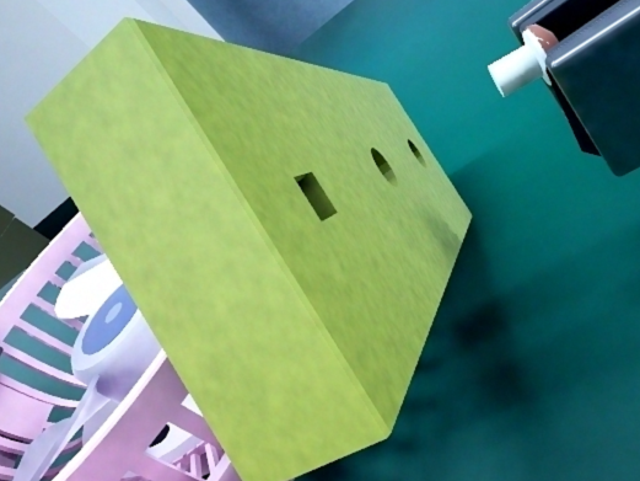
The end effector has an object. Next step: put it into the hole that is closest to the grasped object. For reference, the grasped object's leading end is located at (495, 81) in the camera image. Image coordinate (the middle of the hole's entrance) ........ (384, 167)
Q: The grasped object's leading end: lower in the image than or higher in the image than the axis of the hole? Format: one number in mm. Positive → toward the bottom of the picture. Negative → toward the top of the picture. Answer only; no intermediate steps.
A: -2.0
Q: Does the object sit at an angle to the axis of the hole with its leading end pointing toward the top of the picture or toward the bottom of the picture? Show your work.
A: Leading end at (495, 81)
10 mm back along its center line: (546, 53)
If it were straight, that would be at (544, 49)
The difference has a component of 4.6 px toward the bottom of the picture
At about 5.37 px/mm, that's 4.6 / 5.37 = 0.9 mm
Its tail end leans asin(0.9 / 10) = 5° that way, so its leading end points toward the top of the picture
=> Up
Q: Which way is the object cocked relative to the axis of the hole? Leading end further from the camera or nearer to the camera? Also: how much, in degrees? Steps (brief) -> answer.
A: Leading end at (495, 81)
10 mm back along its center line: (546, 53)
If it were straight, that would be at (544, 49)
The difference has a component of 0.4 px further from the camera
At about 0.61 px/mm, that's 0.4 / 0.61 = 0.7 mm
Its tail end leans asin(0.7 / 10) = 4° that way, so its leading end points nearer to the camera
=> 4° nearer
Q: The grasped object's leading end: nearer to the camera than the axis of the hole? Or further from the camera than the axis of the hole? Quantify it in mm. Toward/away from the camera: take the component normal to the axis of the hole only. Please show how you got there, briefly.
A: Leading end at (495, 81), hole at (384, 167)
Gap along the axis ≈ 28.0 mm
Pushed straight in, it lands at (377, 160)
Its miss has a component of 2.1 px nearer to the camera
Scale that way ≈ 1.12 px/mm
Offset = 2.1 / 1.12 = 1.9 mm
=> 1.9 mm nearer
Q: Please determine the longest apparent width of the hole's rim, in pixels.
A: 47
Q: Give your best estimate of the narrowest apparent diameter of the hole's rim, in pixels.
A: 11
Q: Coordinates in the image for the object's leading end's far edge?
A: (494, 82)
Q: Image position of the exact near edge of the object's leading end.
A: (496, 81)
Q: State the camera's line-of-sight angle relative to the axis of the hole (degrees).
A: 76
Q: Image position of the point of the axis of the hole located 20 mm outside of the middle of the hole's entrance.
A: (465, 114)
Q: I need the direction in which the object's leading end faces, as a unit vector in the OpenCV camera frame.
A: [-0.84, 0.45, 0.31]
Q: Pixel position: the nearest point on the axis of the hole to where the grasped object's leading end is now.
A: (501, 90)
